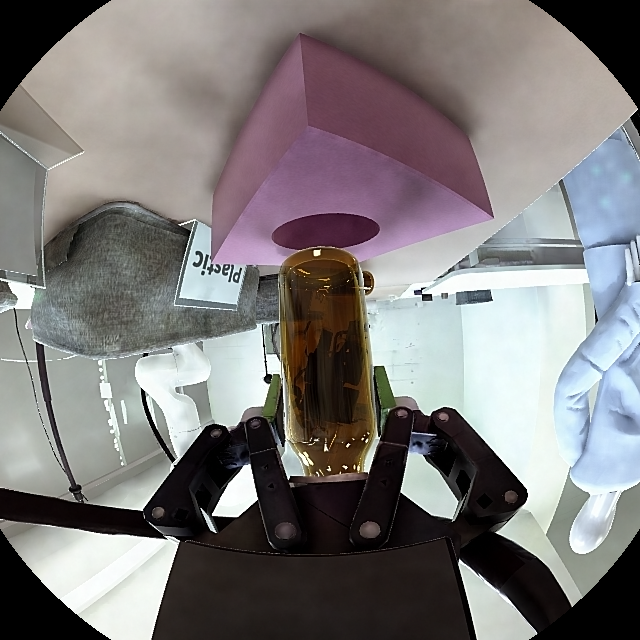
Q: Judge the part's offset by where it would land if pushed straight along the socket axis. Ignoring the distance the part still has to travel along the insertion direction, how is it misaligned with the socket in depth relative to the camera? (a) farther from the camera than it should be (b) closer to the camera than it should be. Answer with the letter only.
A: a
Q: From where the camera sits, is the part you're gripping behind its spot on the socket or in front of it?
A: Behind
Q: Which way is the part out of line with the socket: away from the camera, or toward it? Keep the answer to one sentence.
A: It is out of line away from the camera.
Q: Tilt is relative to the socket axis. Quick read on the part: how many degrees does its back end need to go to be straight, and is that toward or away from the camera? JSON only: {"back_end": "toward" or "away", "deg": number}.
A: {"back_end": "away", "deg": 15}
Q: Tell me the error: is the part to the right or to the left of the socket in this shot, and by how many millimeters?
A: To the left, 5.2 millimeters
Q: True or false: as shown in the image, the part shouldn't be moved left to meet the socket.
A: True
